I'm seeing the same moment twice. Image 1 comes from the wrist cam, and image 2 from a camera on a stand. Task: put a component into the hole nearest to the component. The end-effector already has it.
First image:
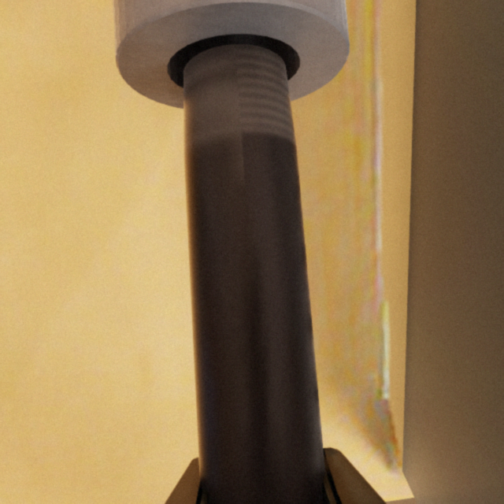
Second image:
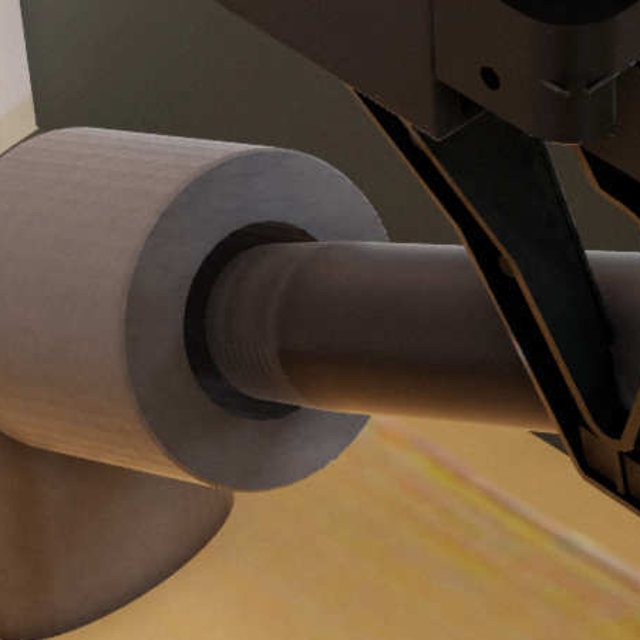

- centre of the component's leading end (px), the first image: [234, 73]
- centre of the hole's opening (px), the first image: [234, 69]
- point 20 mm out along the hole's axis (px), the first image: [241, 172]
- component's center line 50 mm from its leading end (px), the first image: [253, 341]
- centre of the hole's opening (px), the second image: [266, 321]
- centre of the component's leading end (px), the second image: [270, 321]
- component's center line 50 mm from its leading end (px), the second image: [514, 338]
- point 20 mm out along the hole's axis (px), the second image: [362, 337]
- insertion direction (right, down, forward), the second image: [-0.58, -0.11, 0.80]
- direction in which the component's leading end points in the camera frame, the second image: [-0.56, -0.06, 0.83]
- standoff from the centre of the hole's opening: 1 mm
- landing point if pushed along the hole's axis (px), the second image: [266, 321]
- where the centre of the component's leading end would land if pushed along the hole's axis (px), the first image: [234, 69]
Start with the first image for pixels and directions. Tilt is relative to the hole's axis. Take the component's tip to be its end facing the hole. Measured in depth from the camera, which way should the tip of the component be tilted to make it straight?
Toward the camera
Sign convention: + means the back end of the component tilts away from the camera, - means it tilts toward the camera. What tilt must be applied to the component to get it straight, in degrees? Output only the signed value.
+4
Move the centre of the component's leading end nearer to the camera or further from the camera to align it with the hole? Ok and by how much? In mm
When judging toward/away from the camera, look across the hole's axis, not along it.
0 mm
